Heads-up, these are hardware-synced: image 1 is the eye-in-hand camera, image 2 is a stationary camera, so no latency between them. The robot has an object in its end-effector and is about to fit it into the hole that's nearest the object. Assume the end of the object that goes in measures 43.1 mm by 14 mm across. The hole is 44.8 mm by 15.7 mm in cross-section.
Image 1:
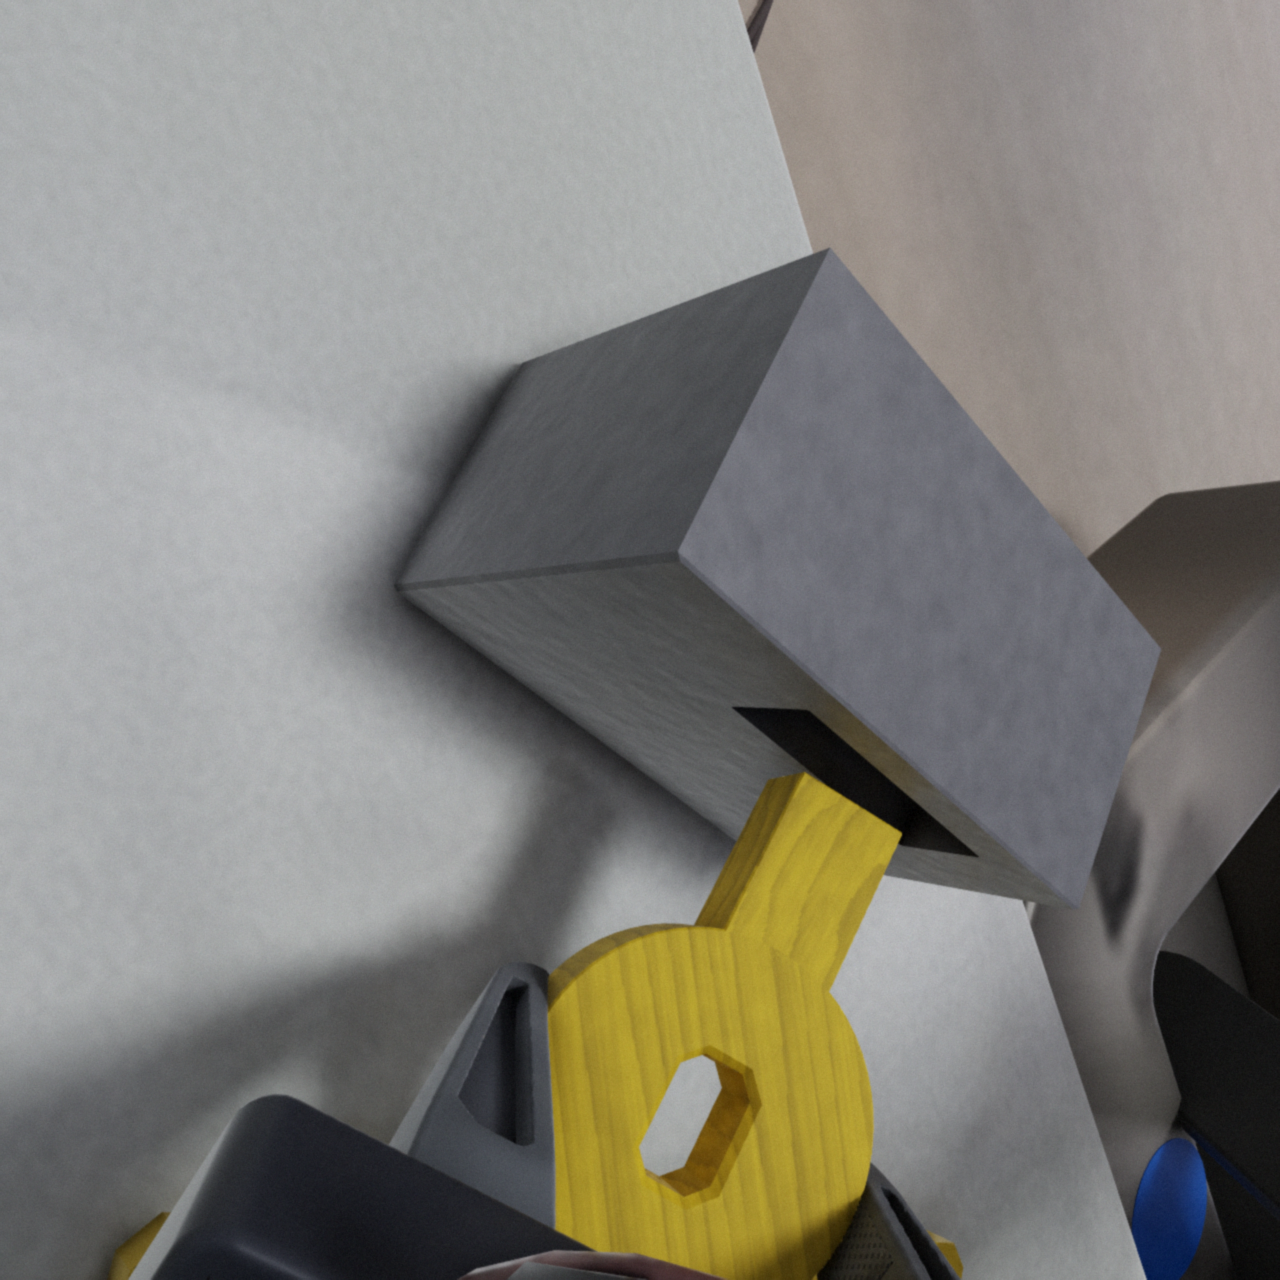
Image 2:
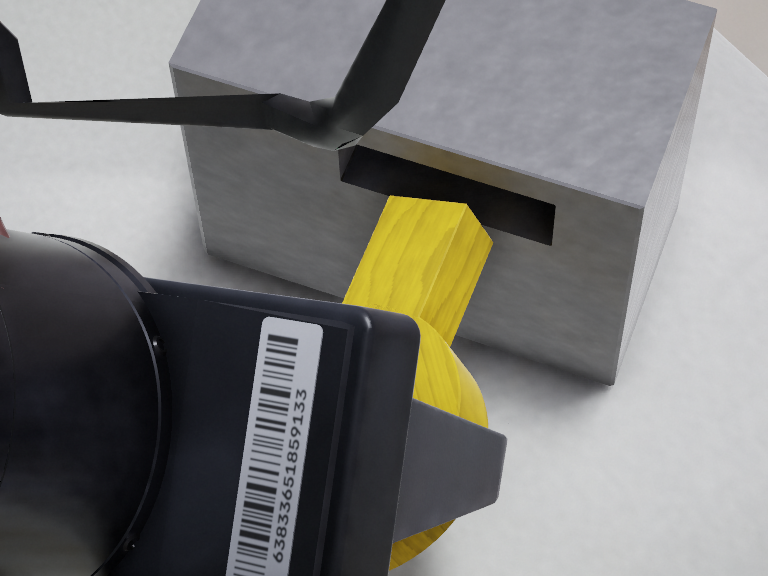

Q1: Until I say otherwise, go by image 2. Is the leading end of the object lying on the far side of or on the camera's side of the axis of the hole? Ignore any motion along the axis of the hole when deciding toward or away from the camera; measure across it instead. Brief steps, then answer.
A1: Image 2: leading end at [441, 218], hole at [445, 192]
Image 1: leading end at [833, 804], hole at [859, 784]
Let g be the gap along the axis, d the offset away from image 2's camera, and s the offset to the right in image 2
s ≈ 1.3 mm
In image 2 it looks 4.9 mm out along the axis: 0.87 g + 0.5 d = 4.9
In image 1 it looks -2.3 mm across the axis (right is positive): -0.84 d + 0.54 s = -2.3
Solving: g = 3.6 mm, d = 3.6 mm
Answer: far side
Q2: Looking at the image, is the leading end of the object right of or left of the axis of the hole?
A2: right
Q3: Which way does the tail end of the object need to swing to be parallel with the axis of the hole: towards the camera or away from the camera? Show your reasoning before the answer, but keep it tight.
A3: If it were straight, the object would be seen about 61° from end-on
It's seen about 65° from end-on
Its tail end leans 65 - 61 = 4° away from the camera, so its leading end points towards the camera
Answer: towards
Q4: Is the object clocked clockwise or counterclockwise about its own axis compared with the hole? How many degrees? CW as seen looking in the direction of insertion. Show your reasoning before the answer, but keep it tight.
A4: Across its leading end, its midline runs from [403, 214] to [481, 222]
Matched to the hole, that would run from [399, 204] to [484, 232]
So it's rolled about 24° counterclockwise
Answer: counterclockwise, 24°
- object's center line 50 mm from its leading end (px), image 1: [682, 1116]
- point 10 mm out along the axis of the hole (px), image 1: [834, 843]
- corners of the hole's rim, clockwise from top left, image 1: [730, 706], [808, 709], [980, 857], [900, 845]
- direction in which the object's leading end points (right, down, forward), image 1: [0.47, -0.83, 0.30]
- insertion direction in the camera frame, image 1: [0.42, -0.84, 0.34]
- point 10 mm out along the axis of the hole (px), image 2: [427, 234]
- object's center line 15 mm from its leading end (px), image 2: [414, 282]
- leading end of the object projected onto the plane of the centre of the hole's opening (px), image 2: [447, 203]
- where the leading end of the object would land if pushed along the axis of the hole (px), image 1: [842, 784]
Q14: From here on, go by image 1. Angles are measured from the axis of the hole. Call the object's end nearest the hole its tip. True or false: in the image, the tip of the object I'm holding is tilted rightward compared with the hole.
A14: True
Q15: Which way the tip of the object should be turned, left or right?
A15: It should be turned to the left.
